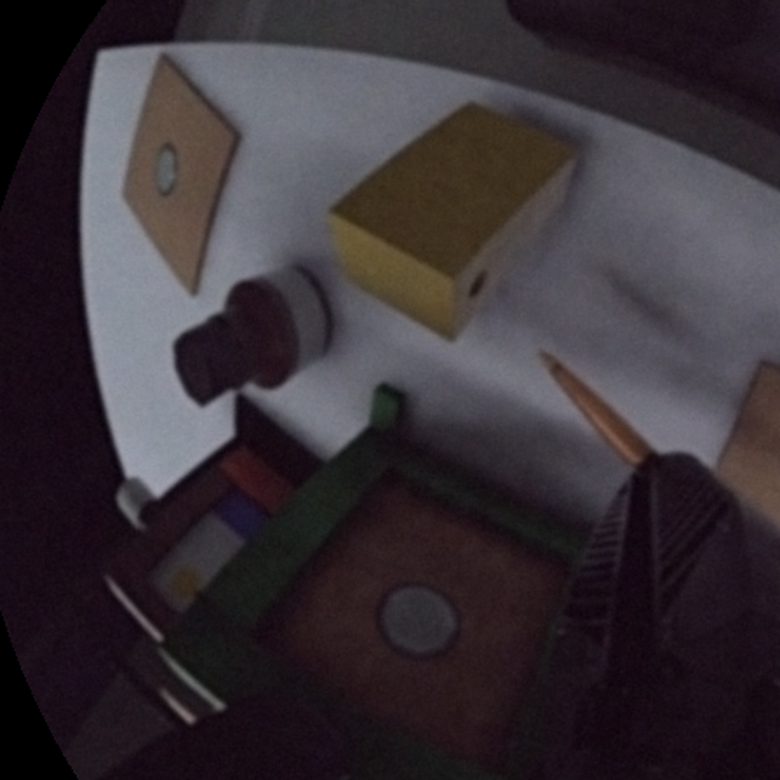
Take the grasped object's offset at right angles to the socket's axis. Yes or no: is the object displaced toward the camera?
No

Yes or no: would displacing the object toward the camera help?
Yes

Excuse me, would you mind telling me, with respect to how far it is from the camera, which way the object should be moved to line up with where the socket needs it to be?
Nearer the camera

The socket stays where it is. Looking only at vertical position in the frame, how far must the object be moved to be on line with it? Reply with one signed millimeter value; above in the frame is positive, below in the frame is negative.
+7.6 mm

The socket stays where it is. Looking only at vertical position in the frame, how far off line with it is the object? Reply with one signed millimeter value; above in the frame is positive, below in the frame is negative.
-7.6 mm

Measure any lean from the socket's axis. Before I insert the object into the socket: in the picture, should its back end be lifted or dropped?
Lifted

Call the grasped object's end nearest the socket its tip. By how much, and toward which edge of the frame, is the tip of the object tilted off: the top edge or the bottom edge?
16° toward the top edge
